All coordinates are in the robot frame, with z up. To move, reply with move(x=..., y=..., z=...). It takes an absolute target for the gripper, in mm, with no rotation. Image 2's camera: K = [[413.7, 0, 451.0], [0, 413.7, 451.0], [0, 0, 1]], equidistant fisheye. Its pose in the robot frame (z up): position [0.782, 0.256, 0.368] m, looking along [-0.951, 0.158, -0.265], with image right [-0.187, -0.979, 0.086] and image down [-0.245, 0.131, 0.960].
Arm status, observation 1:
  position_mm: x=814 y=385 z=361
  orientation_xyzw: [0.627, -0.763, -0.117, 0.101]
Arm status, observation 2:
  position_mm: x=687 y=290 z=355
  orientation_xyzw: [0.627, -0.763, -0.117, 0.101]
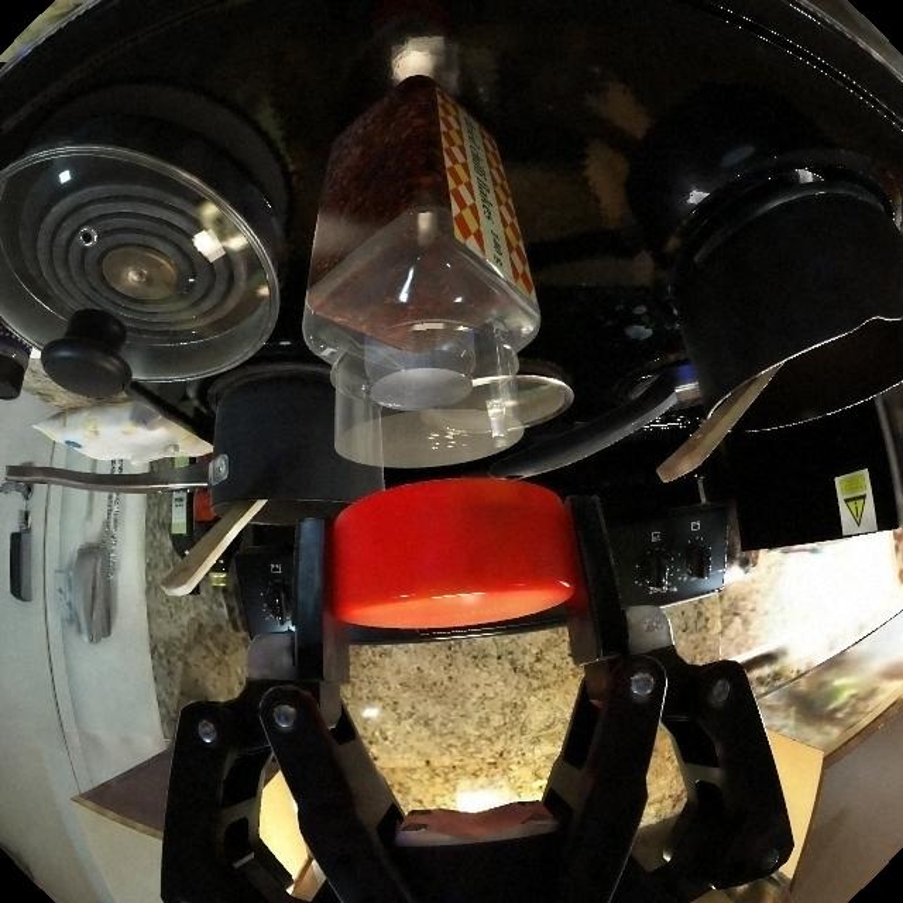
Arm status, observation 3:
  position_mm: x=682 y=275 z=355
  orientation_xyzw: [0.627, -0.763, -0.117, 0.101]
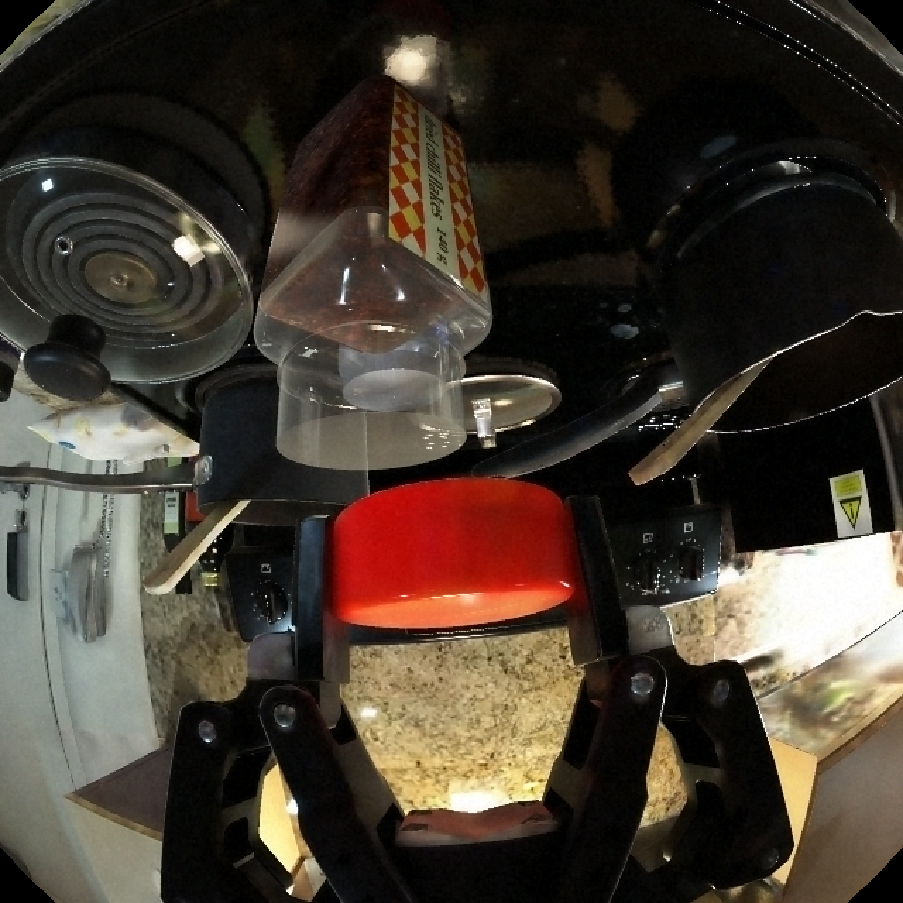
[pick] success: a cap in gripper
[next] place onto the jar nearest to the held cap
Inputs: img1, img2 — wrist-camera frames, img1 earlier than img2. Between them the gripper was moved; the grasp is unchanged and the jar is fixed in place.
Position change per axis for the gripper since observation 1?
x=-132 y=-110 z=-6
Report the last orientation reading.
[0.627, -0.763, -0.117, 0.101]
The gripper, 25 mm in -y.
move(x=682, y=250, z=355)
